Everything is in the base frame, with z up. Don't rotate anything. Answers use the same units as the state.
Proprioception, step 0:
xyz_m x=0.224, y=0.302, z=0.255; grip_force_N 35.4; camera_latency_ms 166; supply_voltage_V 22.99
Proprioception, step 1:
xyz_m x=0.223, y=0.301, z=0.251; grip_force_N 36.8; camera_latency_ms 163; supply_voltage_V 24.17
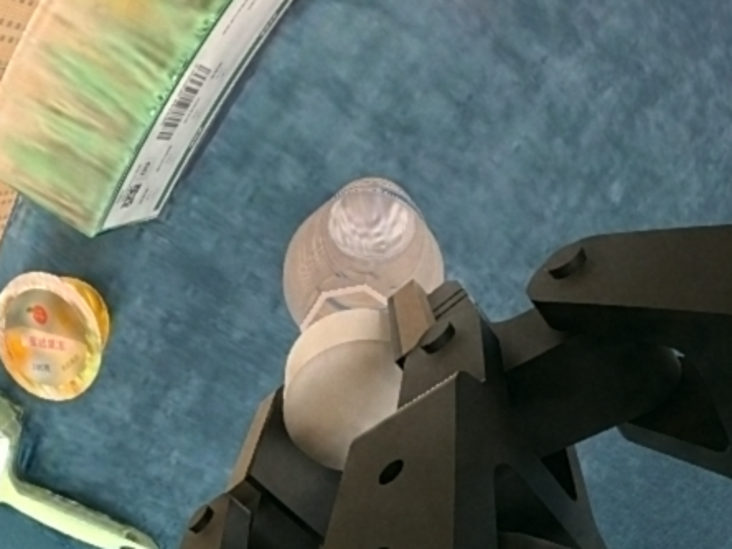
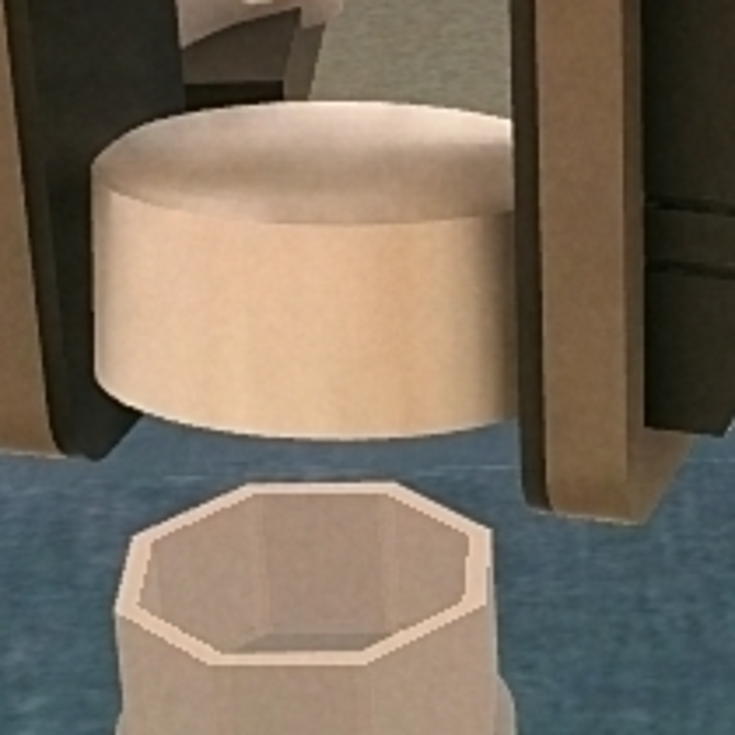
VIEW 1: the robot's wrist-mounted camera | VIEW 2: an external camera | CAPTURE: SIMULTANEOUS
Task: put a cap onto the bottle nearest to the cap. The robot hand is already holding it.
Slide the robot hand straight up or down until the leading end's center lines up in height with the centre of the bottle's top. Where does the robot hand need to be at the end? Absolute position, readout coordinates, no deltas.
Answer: x=0.223, y=0.301, z=0.238
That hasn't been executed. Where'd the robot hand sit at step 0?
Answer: x=0.224, y=0.302, z=0.255
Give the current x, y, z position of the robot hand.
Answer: x=0.223, y=0.301, z=0.251
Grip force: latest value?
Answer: 36.8 N
